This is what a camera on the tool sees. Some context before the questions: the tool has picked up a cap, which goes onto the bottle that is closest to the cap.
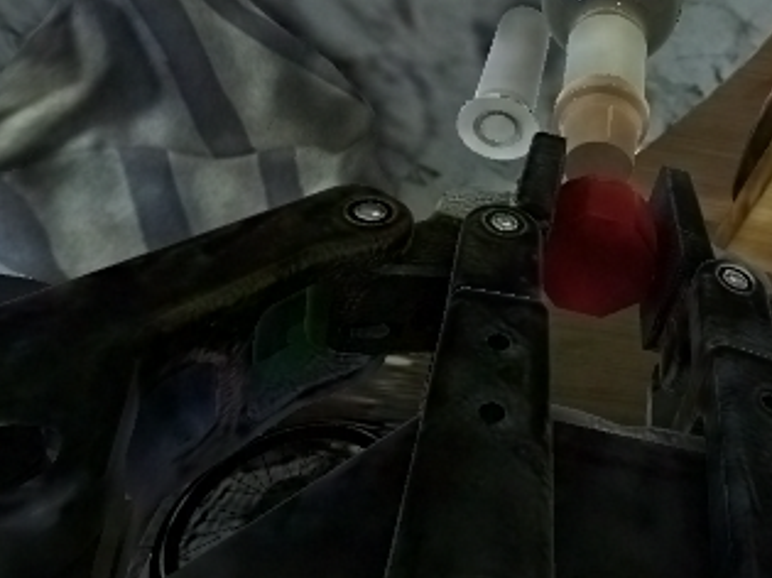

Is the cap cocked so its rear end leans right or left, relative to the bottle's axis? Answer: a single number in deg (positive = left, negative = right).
-1
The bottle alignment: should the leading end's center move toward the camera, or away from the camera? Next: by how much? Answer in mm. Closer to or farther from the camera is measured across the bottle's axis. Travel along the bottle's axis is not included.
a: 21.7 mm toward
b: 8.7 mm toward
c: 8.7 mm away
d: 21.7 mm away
c
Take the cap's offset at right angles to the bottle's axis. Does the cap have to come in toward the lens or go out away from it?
out
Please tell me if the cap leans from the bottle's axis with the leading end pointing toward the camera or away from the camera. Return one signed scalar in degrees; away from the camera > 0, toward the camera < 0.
14
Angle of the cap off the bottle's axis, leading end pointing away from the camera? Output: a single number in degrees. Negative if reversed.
14
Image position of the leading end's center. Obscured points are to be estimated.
(596, 224)
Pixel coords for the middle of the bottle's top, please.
(597, 168)
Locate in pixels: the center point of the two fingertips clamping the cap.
(600, 187)
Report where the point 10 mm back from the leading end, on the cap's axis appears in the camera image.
(594, 253)
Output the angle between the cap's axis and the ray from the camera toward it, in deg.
34 degrees
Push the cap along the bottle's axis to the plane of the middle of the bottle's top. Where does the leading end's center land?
(601, 142)
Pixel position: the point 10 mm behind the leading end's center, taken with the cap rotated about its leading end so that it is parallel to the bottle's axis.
(593, 262)
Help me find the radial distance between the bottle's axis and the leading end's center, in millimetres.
8.7 mm
